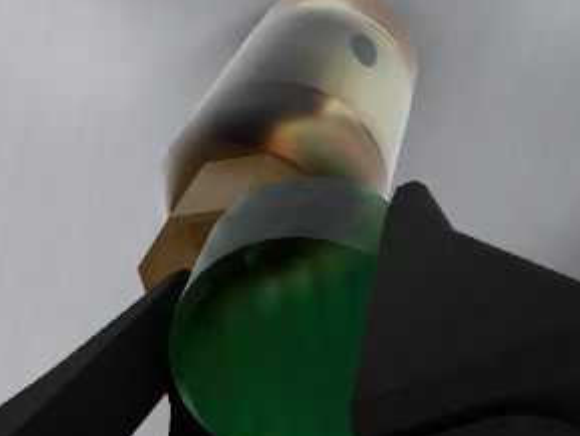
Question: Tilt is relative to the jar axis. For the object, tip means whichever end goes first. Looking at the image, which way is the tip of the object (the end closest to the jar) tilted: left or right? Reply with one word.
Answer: left
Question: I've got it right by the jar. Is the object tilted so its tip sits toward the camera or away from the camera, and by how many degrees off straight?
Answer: Tip away from the camera, 8°
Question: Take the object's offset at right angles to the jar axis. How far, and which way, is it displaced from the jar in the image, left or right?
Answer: 11 mm right
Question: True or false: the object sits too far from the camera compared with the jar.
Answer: False
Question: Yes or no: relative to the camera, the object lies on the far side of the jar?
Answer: No
